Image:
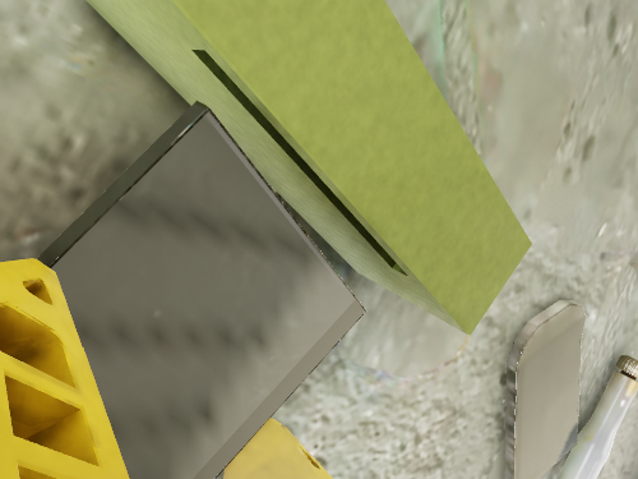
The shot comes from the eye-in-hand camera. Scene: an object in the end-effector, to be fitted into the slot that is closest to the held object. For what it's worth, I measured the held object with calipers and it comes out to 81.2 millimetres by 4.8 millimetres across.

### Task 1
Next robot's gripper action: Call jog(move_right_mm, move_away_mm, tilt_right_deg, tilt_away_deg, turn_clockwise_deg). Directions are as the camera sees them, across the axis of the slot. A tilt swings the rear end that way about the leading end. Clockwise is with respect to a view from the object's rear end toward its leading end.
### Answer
jog(-2.8, -2.8, 6, 0, -9)

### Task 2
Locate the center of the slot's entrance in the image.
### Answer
(318, 182)

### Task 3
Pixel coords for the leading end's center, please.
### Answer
(299, 227)

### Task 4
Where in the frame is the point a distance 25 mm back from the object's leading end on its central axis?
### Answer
(222, 308)

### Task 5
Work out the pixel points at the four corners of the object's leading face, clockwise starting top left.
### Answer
(197, 100), (209, 107), (367, 310), (354, 300)

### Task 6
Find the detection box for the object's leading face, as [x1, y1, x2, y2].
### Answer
[197, 100, 367, 310]

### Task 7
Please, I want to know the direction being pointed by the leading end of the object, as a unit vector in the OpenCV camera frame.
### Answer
[0.70, -0.71, 0.12]

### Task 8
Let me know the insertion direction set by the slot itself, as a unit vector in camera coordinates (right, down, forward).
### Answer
[0.62, -0.77, 0.14]

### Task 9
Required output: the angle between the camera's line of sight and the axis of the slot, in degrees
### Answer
76 degrees

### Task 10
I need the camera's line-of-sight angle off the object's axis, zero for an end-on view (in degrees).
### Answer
82 degrees

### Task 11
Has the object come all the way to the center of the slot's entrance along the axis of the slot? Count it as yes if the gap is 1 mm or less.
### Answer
No

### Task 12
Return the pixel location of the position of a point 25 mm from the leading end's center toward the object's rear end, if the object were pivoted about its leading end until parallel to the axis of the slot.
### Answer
(230, 316)

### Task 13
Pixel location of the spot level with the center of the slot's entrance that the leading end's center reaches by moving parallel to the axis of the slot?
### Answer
(326, 191)

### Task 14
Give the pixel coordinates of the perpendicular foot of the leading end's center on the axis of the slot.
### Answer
(290, 217)
